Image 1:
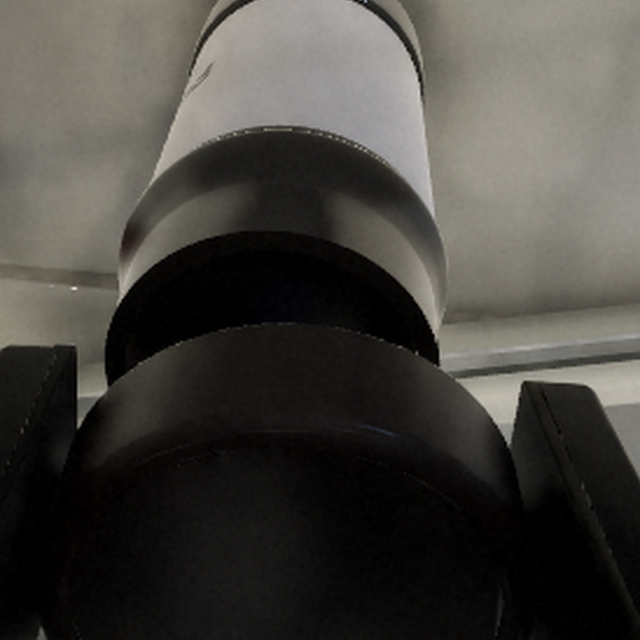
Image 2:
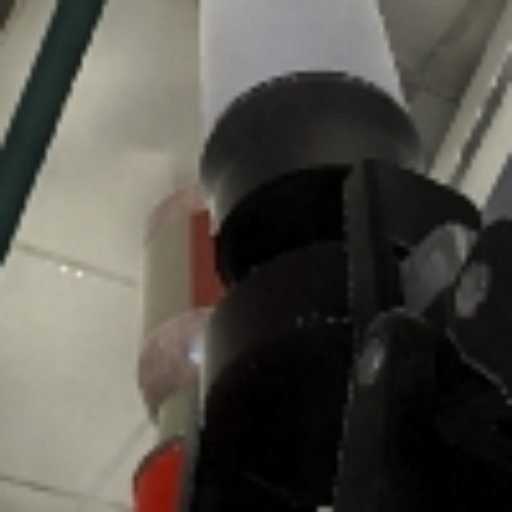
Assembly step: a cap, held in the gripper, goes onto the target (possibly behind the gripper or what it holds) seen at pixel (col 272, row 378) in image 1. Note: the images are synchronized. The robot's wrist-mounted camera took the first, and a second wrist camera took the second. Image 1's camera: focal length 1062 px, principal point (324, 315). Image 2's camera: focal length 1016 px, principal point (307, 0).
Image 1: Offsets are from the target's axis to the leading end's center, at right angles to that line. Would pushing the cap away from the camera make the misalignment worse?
No
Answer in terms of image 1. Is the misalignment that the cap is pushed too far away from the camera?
No
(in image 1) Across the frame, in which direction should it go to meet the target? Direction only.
left
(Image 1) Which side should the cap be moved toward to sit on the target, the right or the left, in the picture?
left
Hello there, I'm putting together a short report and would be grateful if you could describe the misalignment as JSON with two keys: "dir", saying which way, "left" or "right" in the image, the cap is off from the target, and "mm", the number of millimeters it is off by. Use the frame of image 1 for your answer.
{"dir": "right", "mm": 3.3}
